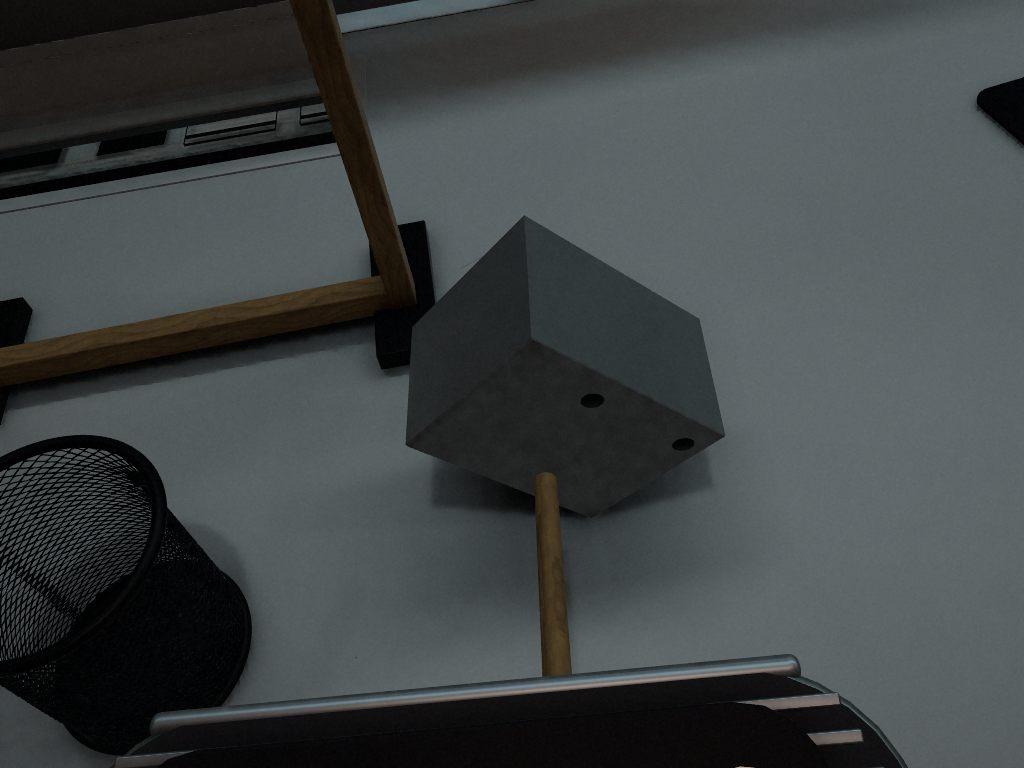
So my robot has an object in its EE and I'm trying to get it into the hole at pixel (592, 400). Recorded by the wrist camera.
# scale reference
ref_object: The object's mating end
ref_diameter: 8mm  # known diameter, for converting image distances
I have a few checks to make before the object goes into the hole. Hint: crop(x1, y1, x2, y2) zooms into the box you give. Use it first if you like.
crop(400, 350, 610, 560)
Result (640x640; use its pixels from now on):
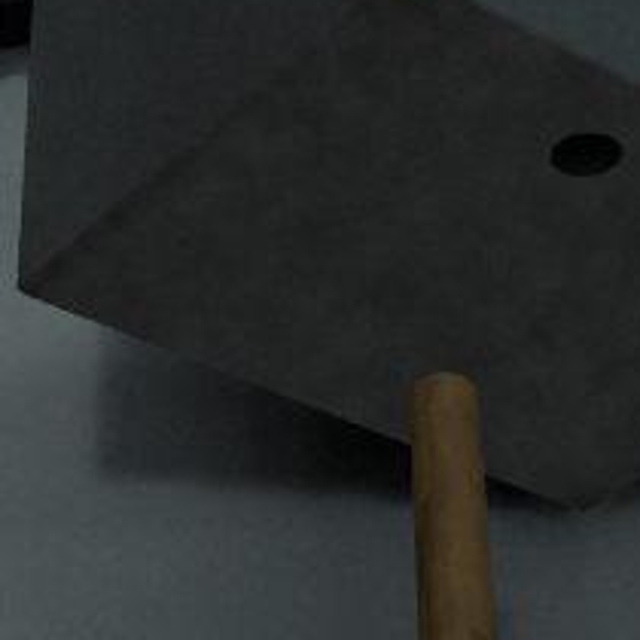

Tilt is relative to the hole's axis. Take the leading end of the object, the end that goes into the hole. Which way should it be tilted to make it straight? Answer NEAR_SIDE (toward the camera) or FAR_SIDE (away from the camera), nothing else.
NEAR_SIDE

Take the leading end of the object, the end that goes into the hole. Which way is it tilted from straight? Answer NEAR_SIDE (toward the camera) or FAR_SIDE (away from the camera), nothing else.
FAR_SIDE

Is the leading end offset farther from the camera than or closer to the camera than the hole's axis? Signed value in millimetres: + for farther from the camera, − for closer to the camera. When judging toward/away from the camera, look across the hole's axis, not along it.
3

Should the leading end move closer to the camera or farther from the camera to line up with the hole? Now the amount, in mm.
3 mm closer
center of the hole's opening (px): (586, 154)
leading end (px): (443, 393)
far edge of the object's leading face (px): (446, 420)
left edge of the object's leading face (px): (408, 396)
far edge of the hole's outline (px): (587, 176)
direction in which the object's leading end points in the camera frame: [-0.01, -0.54, 0.84]
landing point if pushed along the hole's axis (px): (430, 183)
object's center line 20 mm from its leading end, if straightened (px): (452, 547)
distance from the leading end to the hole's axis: 19 mm
